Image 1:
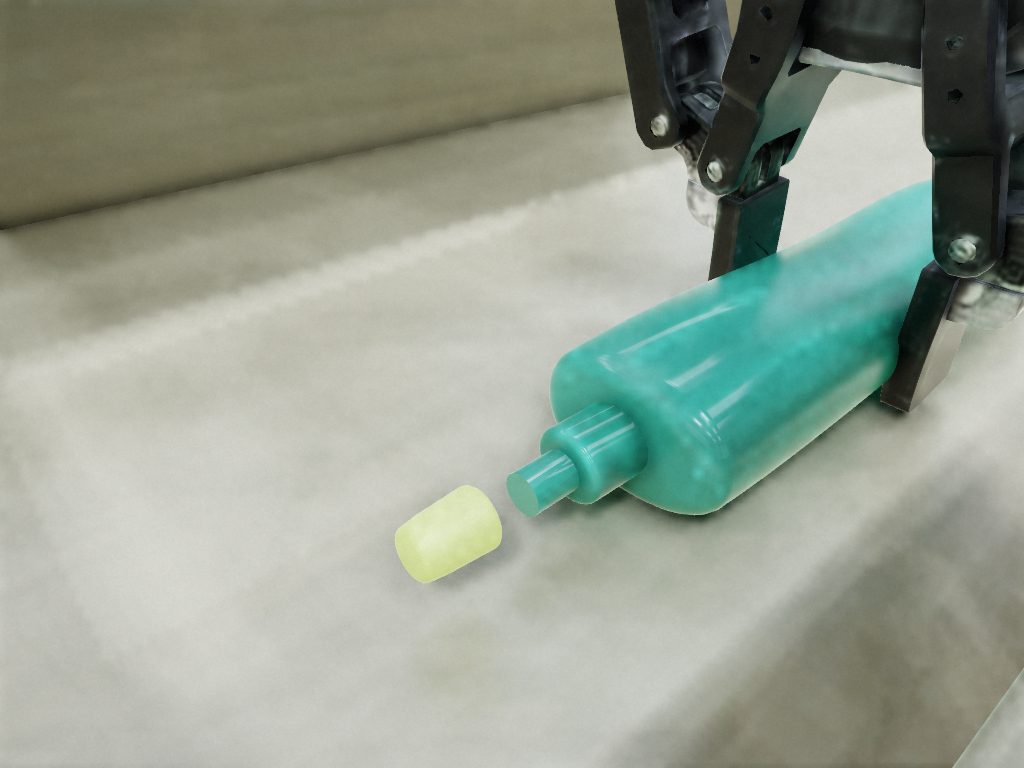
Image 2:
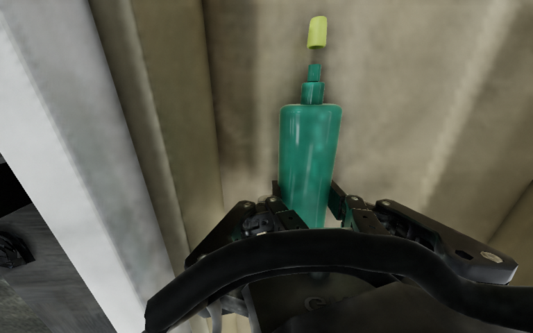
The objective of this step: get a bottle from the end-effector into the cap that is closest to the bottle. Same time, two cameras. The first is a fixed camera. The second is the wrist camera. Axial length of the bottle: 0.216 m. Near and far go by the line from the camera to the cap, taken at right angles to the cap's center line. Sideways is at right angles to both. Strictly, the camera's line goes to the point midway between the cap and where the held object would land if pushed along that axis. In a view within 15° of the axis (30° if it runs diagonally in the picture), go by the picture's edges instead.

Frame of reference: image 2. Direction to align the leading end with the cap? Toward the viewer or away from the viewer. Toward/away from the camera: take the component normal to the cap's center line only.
toward
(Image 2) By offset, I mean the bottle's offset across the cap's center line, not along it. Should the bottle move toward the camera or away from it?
toward
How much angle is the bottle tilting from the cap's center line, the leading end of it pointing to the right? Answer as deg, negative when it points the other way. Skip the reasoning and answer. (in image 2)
0
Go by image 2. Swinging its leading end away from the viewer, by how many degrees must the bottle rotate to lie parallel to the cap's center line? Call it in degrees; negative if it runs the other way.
-1
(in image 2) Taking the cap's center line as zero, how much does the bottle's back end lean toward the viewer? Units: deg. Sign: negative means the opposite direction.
1
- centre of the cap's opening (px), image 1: (481, 514)
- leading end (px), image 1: (522, 495)
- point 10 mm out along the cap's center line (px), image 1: (525, 489)
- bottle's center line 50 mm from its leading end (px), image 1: (695, 389)
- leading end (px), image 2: (314, 65)
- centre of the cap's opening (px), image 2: (316, 47)
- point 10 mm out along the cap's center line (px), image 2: (314, 65)
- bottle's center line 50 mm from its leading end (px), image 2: (308, 137)
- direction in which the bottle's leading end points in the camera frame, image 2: [-0.01, -0.92, -0.39]
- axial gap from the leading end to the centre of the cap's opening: 1.0 cm
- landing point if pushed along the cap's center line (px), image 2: (316, 47)
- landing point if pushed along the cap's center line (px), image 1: (479, 519)
